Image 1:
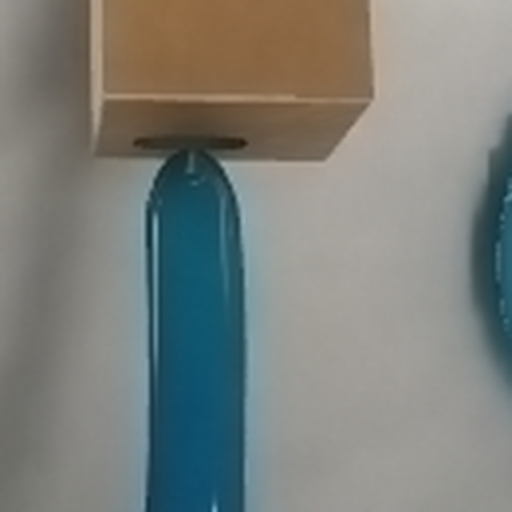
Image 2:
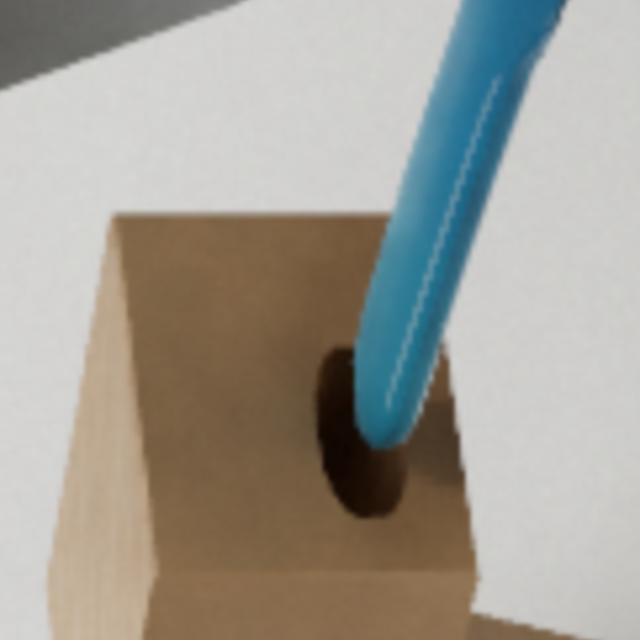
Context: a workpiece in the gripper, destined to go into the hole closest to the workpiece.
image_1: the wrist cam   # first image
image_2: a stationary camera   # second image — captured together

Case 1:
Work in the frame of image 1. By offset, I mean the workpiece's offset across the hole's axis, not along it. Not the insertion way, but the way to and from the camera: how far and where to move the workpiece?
0.7 mm closer to the camera

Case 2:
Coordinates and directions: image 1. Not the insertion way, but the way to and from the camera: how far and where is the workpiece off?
0.7 mm too far from the camera

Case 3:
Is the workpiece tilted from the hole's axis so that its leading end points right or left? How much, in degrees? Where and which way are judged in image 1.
0.7° right

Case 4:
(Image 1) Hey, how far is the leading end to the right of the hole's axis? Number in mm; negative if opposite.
0.1

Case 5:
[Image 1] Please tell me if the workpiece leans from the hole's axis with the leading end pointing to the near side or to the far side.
Near side

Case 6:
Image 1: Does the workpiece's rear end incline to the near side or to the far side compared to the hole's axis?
Far side
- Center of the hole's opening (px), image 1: (190, 143)
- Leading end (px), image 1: (191, 150)
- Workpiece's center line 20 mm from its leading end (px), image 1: (193, 311)
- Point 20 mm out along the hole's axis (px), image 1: (194, 302)
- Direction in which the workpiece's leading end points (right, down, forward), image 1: [-0.01, -1.00, 0.10]
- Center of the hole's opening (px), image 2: (360, 431)
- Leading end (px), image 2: (371, 422)
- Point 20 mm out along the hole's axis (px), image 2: (400, 248)
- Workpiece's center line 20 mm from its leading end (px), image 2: (430, 240)
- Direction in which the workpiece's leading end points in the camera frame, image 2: [-0.19, 0.59, 0.78]
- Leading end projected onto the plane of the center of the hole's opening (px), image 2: (369, 429)
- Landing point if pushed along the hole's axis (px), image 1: (191, 145)
